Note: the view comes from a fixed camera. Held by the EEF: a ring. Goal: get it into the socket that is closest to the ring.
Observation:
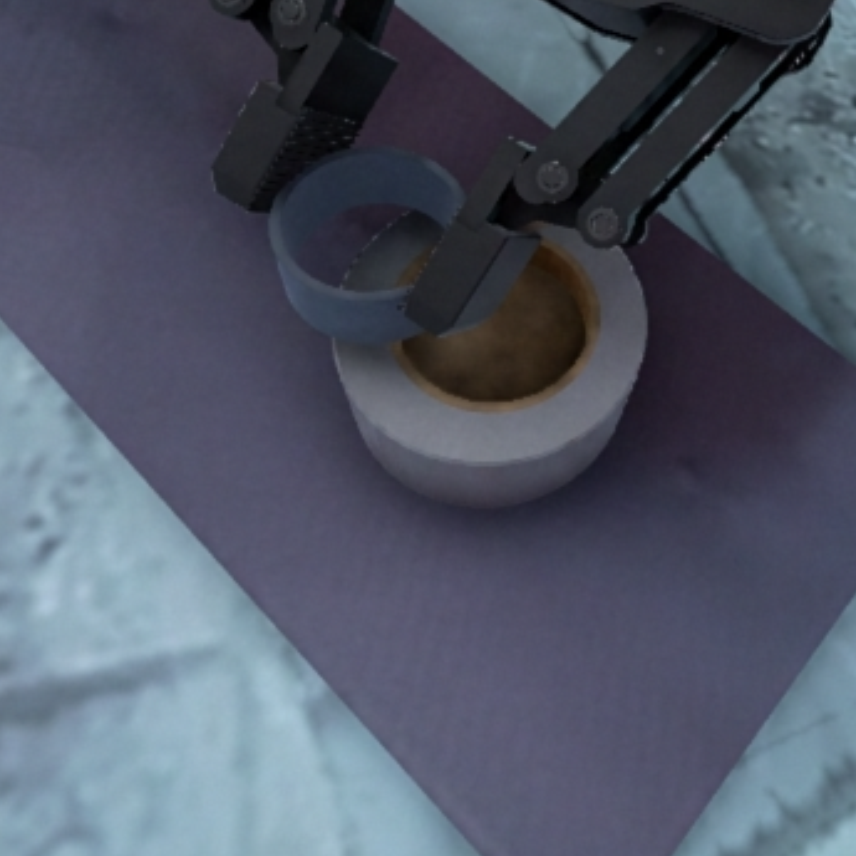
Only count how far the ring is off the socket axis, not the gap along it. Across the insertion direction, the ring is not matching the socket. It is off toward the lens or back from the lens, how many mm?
Back from the lens, 10.1 mm.
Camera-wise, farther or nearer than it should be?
Farther
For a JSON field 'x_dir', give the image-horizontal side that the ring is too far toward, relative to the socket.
left
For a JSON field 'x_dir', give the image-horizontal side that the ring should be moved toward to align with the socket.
right
